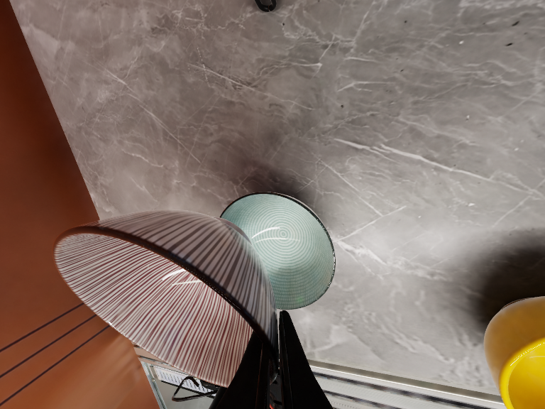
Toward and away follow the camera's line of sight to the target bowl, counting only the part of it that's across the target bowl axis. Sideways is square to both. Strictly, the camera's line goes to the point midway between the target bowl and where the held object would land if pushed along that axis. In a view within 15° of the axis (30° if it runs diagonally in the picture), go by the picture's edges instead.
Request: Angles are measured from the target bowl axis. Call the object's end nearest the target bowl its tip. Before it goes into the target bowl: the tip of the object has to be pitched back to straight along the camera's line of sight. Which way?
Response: Away from the lens

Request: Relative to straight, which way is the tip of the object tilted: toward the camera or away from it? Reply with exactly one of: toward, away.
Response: toward

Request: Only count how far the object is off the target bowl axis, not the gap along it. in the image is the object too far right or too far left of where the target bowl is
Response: too far left

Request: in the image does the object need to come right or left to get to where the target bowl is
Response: right

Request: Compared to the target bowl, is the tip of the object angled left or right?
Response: Left.
